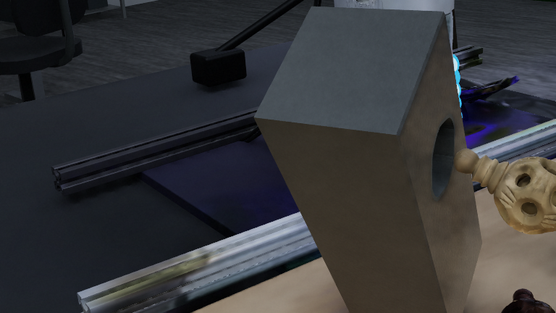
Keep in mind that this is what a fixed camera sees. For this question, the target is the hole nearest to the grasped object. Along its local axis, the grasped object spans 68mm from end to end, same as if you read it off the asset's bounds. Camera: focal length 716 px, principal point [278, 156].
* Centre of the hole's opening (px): [443, 157]
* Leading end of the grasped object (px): [455, 156]
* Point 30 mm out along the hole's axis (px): [549, 171]
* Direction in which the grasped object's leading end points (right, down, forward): [-0.85, -0.45, 0.28]
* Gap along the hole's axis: 2.8 mm
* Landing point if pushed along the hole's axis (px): [445, 154]
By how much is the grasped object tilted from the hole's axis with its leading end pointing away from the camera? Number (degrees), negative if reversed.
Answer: -10
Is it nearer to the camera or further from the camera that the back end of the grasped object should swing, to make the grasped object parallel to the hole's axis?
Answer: Nearer
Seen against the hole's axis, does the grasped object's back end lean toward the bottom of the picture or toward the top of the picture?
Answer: Down
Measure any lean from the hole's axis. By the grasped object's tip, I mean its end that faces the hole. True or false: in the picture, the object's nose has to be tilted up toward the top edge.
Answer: False
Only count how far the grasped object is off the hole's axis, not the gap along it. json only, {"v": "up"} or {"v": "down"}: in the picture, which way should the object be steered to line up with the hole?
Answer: {"v": "down"}
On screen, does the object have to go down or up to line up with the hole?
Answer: Down
